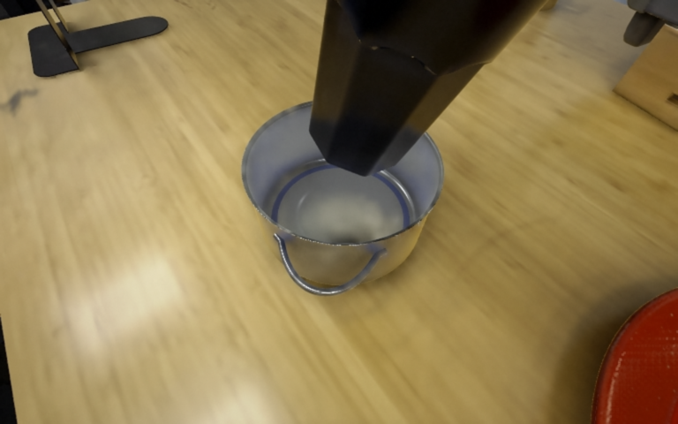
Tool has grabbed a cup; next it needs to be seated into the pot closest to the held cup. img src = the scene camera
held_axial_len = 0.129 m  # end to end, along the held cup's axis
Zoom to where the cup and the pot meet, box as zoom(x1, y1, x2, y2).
zoom(120, 0, 510, 390)
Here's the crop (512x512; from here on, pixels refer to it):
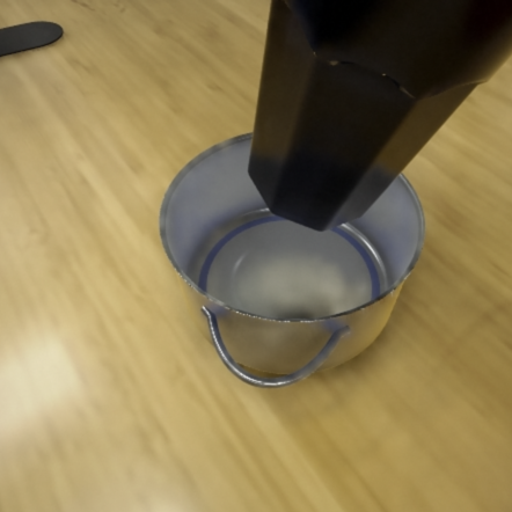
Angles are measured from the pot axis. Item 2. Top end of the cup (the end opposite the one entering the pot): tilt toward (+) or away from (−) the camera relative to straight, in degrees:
9.5°
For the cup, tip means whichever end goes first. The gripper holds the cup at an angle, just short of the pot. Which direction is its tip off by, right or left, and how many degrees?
Left, 13.1 degrees
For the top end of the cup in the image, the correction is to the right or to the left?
left
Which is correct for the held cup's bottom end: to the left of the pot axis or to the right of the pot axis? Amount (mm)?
right, 7.1 mm
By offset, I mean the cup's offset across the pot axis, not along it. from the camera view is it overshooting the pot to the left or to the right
to the right
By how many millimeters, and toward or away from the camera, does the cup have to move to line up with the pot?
7.8 mm toward the camera.
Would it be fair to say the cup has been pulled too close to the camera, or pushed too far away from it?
pushed
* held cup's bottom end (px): [311, 177]
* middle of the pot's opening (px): [292, 208]
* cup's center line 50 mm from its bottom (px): [354, 82]
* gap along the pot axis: 11.2 mm
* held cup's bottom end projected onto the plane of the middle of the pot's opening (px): [309, 196]
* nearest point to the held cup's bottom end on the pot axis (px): [293, 188]
